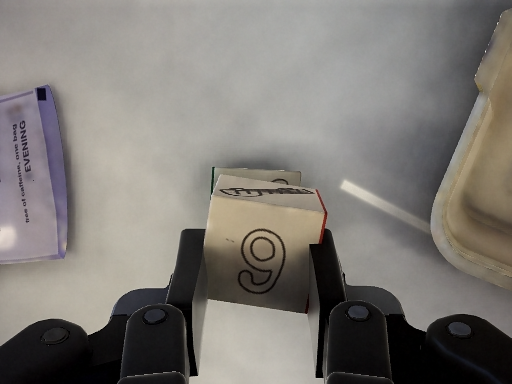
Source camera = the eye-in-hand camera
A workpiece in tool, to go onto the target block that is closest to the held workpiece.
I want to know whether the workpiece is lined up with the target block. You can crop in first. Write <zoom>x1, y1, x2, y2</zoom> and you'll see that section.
<zoom>190, 110, 410, 330</zoom>
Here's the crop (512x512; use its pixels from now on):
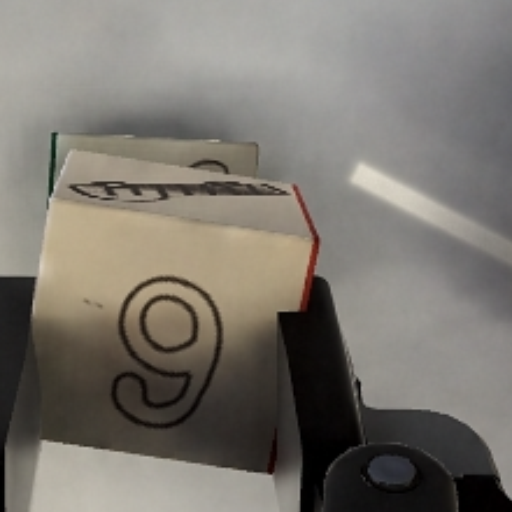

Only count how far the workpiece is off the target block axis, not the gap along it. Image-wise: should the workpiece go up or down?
Up

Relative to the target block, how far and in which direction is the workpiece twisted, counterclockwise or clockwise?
It's twisted 6° clockwise.

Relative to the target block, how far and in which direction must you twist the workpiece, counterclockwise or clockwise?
Twist it 6° counterclockwise.

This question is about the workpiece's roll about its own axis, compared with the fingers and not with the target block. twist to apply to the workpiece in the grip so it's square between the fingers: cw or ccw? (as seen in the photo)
ccw

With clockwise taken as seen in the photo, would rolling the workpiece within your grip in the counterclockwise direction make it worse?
No

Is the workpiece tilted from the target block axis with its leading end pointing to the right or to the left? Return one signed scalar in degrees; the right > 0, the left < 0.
-1

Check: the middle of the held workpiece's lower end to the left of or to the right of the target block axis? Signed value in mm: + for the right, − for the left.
2.8

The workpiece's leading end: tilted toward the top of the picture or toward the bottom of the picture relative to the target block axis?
Up

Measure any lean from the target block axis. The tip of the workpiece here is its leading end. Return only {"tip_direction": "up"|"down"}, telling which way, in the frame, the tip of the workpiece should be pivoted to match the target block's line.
{"tip_direction": "down"}

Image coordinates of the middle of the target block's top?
[149, 235]

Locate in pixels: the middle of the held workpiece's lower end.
[165, 269]

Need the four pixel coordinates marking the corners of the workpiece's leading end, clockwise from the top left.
[68, 147], [296, 184], [258, 386], [37, 352]

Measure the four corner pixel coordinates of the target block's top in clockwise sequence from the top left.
[50, 130], [260, 142], [248, 341], [38, 328]

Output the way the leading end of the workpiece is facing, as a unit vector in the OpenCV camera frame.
[0.00, -0.21, 0.98]

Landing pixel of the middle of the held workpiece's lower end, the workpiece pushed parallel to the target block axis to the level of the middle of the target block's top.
[167, 259]

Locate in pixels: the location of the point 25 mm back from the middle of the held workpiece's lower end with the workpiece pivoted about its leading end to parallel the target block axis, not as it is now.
[161, 286]

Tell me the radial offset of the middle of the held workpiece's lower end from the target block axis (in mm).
4.5 mm

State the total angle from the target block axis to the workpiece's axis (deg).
11°
